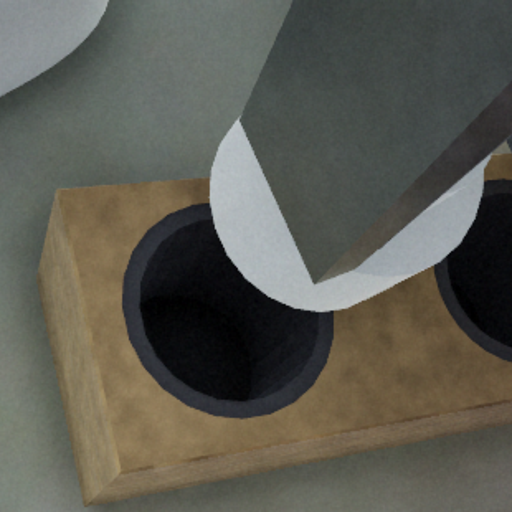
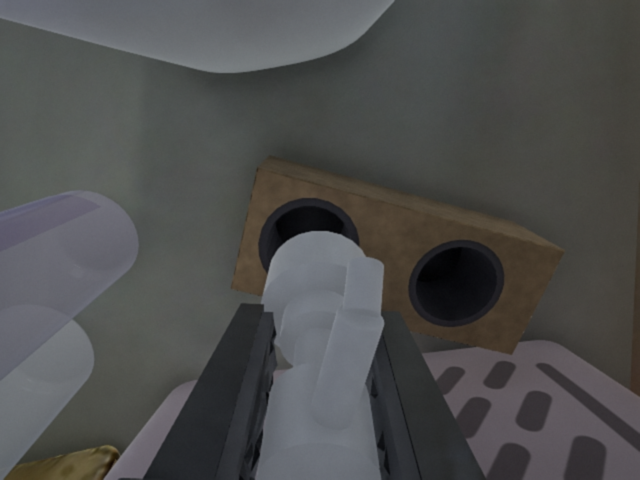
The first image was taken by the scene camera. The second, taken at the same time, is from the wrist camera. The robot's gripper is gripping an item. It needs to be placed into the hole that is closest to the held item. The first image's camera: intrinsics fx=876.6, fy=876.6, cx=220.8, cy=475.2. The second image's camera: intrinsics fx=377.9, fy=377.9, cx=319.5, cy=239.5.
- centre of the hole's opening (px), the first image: (231, 308)
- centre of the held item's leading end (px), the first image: (311, 205)
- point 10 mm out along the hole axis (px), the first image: (254, 282)
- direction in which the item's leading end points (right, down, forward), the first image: [-0.31, 0.09, 0.95]
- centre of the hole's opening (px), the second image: (309, 248)
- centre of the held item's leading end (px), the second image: (319, 276)
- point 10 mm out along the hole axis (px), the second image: (308, 260)
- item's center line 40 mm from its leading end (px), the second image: (322, 407)
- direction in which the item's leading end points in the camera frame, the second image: [-0.01, -0.40, 0.92]
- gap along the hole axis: 26 mm
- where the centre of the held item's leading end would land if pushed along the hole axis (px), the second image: (318, 241)
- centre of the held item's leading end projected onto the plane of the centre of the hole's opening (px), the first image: (241, 288)

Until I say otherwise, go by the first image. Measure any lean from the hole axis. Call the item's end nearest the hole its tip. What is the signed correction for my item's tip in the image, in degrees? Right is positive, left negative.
2°

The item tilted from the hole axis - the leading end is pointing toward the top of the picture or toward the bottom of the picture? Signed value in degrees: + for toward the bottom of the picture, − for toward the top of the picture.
-4

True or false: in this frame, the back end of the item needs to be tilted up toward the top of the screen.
True

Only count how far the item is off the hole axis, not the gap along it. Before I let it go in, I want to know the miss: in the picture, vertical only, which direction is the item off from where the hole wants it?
Up

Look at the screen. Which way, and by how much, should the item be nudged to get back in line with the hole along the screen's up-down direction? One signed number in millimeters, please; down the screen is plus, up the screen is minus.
+3 mm
